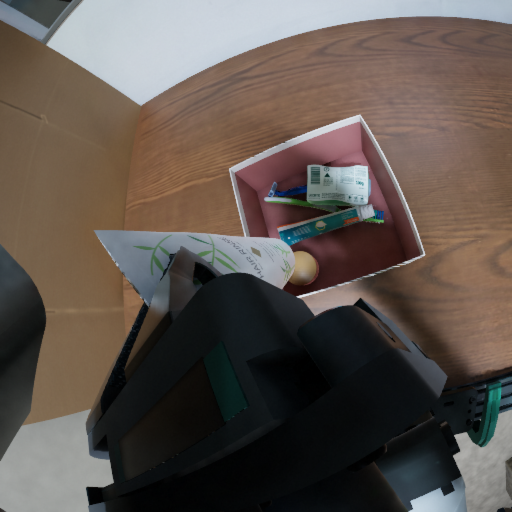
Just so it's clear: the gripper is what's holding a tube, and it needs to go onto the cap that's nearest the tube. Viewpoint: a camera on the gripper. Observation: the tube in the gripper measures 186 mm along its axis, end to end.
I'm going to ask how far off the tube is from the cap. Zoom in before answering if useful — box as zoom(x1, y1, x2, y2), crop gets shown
zoom(150, 90, 430, 370)
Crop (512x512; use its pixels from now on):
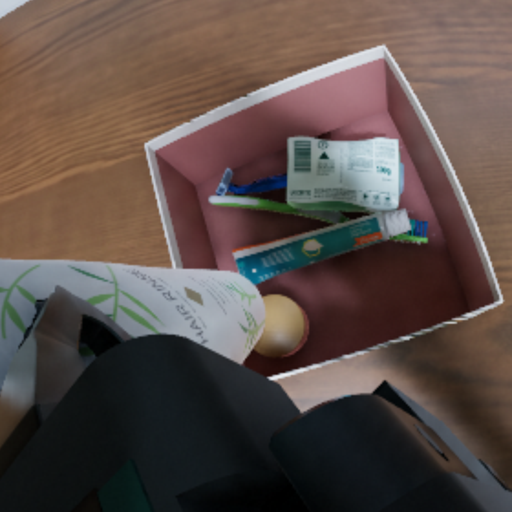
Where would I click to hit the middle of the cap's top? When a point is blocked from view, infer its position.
[273, 325]
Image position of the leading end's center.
[223, 314]
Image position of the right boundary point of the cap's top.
[304, 324]
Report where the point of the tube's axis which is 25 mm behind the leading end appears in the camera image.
[211, 318]
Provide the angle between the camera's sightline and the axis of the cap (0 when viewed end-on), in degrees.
14
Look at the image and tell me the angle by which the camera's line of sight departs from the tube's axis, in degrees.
14
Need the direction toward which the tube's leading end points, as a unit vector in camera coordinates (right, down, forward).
[0.29, -0.05, 0.96]
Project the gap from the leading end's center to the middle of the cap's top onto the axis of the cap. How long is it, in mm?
Hard to tell from nearly end-on: roughly 90 to 126 mm. A look from the side would help.
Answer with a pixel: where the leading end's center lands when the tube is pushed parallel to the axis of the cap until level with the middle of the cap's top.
[265, 327]
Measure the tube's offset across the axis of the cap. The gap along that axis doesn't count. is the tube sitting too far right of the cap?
no
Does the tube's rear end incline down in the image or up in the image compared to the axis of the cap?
Down
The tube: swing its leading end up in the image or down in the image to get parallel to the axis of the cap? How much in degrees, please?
10° down
